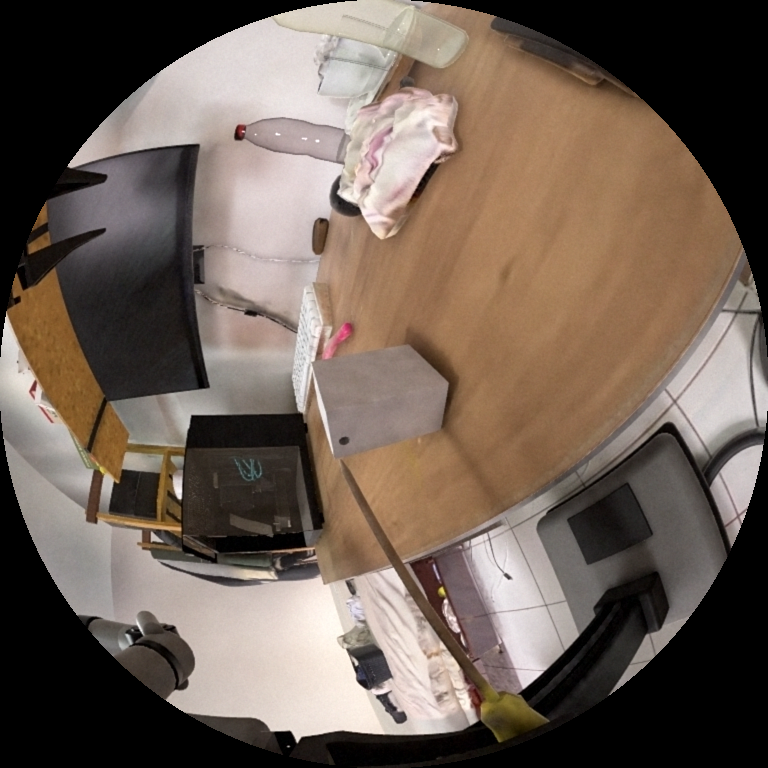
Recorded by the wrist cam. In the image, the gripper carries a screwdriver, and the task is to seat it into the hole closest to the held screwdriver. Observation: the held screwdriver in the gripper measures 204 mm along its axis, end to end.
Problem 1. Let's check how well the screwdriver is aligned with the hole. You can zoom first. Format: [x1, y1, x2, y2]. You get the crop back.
[300, 420, 400, 520]
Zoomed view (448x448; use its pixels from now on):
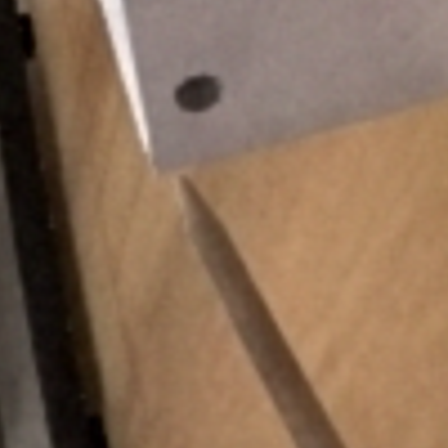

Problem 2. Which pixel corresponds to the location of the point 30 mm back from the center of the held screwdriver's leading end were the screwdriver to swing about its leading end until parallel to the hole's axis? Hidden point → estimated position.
[262, 410]

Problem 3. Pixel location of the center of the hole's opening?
[198, 93]

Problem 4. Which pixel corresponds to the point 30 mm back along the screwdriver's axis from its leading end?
[300, 408]

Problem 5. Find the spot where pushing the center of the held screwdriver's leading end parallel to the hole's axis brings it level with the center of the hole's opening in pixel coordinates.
[175, 165]

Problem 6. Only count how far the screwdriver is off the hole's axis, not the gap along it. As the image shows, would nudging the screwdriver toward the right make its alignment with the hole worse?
No

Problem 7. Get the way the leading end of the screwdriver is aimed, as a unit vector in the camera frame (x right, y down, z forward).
[-0.47, -0.55, 0.69]

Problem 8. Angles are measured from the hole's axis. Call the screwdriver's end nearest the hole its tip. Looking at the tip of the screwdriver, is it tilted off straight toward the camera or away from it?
Toward

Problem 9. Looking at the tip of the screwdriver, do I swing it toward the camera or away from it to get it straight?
Away

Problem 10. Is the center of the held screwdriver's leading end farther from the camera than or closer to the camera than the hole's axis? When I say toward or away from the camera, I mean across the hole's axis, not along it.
Farther

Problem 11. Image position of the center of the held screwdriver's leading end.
[180, 180]

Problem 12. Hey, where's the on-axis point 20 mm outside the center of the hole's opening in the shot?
[253, 239]
